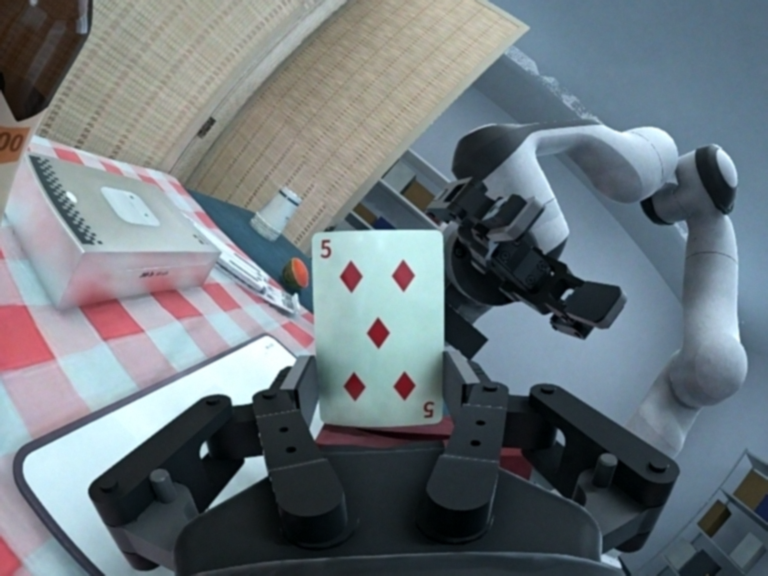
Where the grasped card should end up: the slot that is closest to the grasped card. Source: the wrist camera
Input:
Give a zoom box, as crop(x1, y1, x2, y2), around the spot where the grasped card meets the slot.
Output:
crop(250, 150, 610, 510)
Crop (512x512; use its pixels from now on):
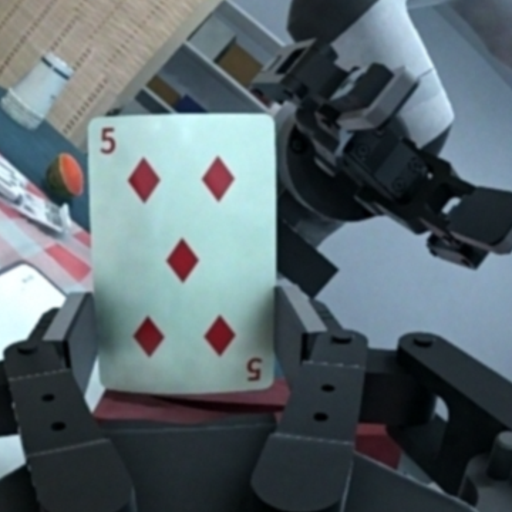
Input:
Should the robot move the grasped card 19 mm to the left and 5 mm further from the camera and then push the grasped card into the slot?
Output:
No. That move goes the wrong way. Swing the grasped card's rear end 5.3 deg to the right and 4.0 deg further from the camera, pivoting on its leading end. Move the grasped card 19 mm to the right and 5 mm further from the camera. Then slide it straight in.
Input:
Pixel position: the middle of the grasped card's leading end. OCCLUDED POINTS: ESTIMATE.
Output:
(185, 391)
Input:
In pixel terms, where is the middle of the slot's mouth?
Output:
(242, 408)
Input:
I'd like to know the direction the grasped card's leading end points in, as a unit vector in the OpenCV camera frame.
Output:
[0.02, 1.00, 0.05]
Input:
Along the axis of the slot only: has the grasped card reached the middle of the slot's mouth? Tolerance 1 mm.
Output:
No
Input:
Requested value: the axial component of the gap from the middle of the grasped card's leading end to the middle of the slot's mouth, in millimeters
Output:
6 mm
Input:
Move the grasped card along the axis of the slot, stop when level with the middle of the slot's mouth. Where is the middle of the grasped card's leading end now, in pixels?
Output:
(184, 408)
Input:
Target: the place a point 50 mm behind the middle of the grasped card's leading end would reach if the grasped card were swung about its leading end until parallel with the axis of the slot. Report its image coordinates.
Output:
(198, 237)
